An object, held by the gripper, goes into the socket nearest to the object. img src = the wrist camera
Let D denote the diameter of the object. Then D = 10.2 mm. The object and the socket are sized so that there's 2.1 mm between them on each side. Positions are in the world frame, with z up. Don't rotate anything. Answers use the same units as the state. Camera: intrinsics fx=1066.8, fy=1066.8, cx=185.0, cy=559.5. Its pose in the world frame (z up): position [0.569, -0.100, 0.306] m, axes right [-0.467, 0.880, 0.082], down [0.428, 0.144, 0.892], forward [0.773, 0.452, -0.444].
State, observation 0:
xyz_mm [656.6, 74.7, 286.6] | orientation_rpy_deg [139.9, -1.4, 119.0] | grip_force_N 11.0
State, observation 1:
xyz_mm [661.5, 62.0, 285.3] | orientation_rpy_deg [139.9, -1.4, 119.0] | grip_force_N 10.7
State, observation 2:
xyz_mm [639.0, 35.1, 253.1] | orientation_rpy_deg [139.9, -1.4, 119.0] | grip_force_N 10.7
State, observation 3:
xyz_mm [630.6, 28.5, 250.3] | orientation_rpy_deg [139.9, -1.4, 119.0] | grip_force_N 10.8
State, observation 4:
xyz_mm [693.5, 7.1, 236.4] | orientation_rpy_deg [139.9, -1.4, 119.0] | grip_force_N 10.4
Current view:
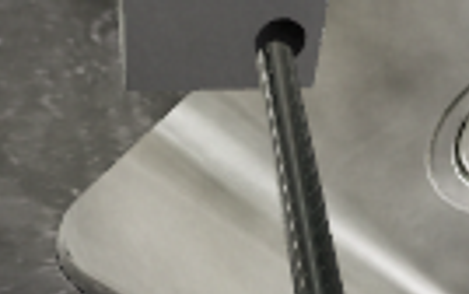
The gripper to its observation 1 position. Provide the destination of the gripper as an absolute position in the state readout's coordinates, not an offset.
[661.5, 62.0, 285.3]

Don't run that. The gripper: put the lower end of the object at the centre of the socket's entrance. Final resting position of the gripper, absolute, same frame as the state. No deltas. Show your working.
Now at [693.5, 7.1, 236.4]
Move by [-3.2, 0.3, -3.9]
x: 693.5 - 3.2 = 690.3
y: 7.1 + 0.3 = 7.4
z: 236.4 - 3.9 = 232.5
Final answer: [690.3, 7.4, 232.5]

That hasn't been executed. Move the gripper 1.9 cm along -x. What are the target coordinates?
[674.5, 7.1, 236.4]
